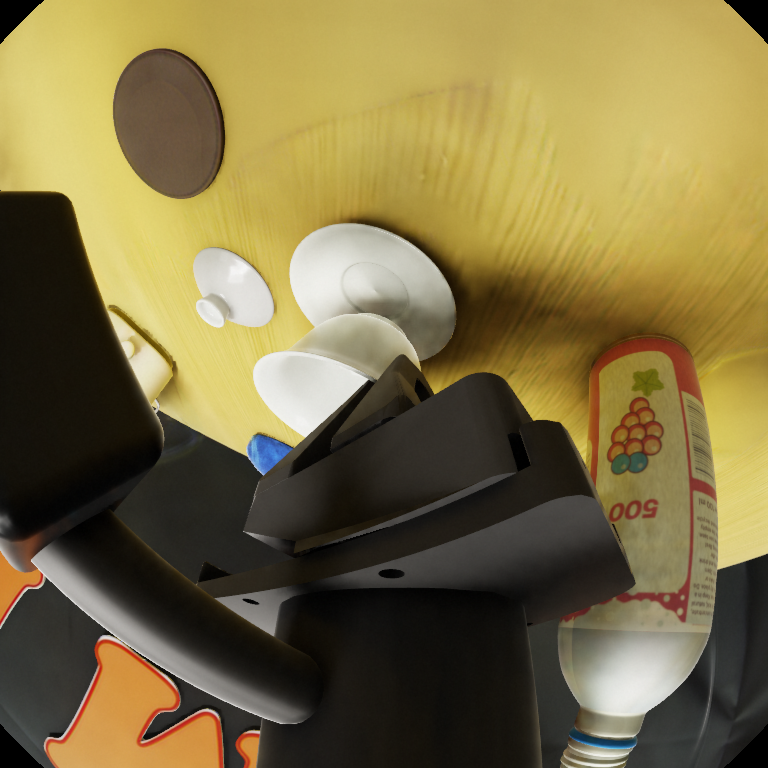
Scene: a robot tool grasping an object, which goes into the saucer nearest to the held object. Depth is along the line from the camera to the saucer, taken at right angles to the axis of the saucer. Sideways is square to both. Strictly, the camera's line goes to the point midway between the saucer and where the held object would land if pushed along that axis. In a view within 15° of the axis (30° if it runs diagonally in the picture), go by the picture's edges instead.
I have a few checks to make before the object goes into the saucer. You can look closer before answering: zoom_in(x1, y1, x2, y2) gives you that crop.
zoom_in(240, 160, 540, 460)
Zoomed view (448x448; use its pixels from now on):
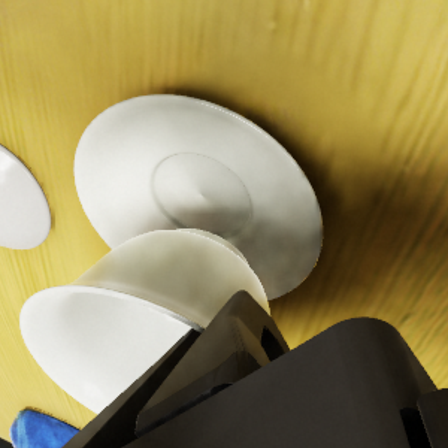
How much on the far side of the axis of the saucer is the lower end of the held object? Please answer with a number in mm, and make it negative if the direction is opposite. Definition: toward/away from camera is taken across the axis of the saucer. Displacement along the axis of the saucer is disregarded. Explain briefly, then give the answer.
Leading end at (203, 266), saucer at (189, 215)
Gap along the axis ≈ 5.8 mm
Pushed straight in, it lands at (209, 255)
Its miss has a component of 25.4 px away from the camera
Scale that way ≈ 1.87 px/mm
Offset = 25.4 / 1.87 = 13.6 mm
So: 13.6
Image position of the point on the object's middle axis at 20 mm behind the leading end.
(182, 307)
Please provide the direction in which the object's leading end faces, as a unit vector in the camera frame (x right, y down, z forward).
[0.34, -0.77, 0.54]
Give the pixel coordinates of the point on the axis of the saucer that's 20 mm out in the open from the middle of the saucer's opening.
(165, 254)
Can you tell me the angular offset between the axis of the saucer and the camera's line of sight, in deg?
47
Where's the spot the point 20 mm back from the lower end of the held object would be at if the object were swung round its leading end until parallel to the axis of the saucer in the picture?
(182, 307)
